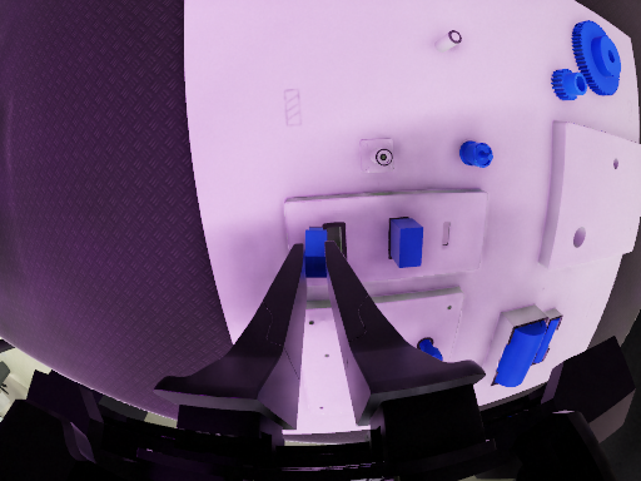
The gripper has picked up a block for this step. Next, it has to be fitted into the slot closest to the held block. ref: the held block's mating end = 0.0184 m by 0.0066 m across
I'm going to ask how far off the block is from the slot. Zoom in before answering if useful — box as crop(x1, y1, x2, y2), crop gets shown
crop(240, 150, 370, 280)
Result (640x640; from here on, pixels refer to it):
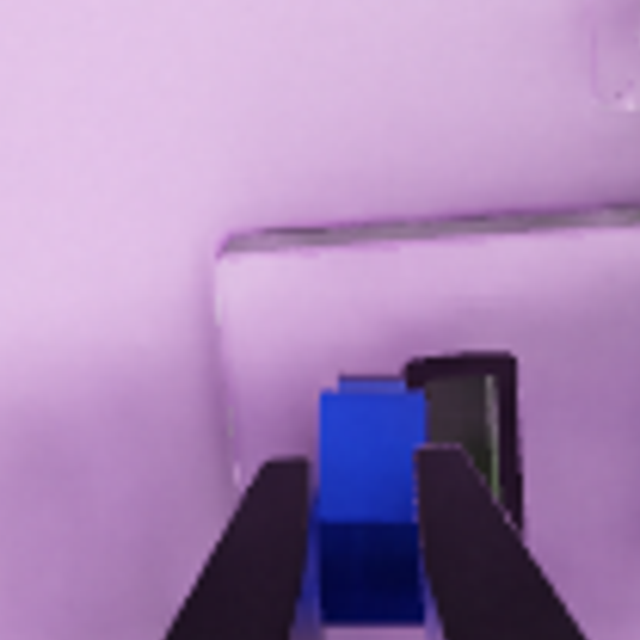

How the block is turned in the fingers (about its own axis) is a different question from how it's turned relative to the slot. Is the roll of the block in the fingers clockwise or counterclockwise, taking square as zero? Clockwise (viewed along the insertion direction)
clockwise

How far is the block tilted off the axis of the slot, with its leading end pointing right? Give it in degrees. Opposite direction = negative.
0

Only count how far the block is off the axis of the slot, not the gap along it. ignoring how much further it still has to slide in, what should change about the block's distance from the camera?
make it farther

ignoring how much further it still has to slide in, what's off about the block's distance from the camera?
it's too close

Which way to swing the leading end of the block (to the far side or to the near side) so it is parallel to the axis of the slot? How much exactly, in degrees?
0°

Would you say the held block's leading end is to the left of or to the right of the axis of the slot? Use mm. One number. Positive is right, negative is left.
-9.8

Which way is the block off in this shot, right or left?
It's off to the left.

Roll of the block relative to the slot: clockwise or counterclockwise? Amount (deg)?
clockwise, 5°

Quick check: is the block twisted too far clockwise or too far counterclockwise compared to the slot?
clockwise

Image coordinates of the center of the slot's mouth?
[465, 462]

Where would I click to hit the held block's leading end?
[369, 461]

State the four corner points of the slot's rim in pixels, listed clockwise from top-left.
[425, 379], [495, 374], [503, 541], [435, 546]

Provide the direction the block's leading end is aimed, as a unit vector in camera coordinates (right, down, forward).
[-0.02, -0.35, 0.94]

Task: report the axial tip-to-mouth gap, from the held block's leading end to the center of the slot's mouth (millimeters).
11.5 mm

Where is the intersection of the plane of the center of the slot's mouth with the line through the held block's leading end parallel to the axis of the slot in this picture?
[369, 423]

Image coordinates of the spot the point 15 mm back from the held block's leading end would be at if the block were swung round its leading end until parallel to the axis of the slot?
[370, 521]
